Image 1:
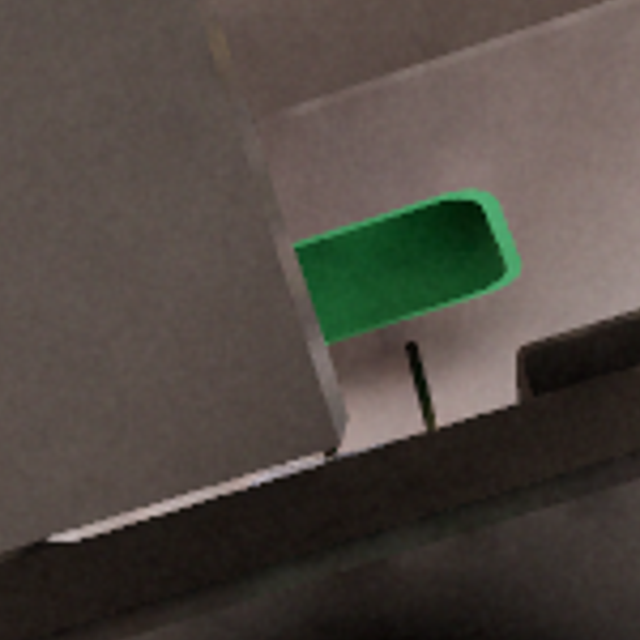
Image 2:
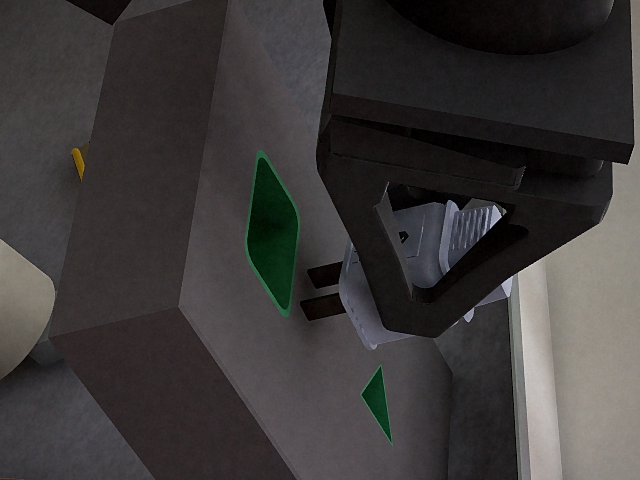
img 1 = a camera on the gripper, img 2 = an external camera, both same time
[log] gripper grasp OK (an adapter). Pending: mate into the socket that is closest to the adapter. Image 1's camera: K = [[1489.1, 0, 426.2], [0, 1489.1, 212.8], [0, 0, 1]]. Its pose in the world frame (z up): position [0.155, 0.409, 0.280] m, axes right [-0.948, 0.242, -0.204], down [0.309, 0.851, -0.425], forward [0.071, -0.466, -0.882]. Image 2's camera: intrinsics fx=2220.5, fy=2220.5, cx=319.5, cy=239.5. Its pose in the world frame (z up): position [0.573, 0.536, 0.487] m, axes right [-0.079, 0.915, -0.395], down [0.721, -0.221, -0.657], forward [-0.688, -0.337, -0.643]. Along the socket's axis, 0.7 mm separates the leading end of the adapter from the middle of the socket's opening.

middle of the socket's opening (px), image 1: (346, 286)
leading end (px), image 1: (363, 362)
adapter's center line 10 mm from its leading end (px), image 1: (380, 433)
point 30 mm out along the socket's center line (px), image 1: (407, 531)
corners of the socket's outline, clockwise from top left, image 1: (159, 292), (475, 189), (512, 280), (235, 370)
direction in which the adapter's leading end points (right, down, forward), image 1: [-0.23, -0.85, 0.47]
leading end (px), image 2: (307, 295)
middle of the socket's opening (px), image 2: (273, 233)
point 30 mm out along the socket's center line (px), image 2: (381, 206)
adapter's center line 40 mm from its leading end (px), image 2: (449, 262)
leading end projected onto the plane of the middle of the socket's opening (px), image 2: (305, 295)
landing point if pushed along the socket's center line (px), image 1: (362, 357)
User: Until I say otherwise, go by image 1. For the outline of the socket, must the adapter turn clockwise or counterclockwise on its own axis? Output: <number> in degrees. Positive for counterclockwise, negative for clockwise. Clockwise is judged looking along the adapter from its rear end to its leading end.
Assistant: 8
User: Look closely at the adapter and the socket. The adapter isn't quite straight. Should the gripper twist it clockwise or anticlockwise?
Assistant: anticlockwise
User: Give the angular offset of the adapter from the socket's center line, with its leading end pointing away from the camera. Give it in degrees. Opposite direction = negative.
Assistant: 0
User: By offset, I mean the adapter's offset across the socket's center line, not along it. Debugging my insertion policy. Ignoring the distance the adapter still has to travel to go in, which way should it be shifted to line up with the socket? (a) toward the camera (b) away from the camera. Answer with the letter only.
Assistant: a
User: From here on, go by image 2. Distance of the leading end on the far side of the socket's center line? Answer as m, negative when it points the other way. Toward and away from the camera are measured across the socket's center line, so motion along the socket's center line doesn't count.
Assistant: 0.0120
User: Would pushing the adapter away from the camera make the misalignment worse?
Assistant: Yes
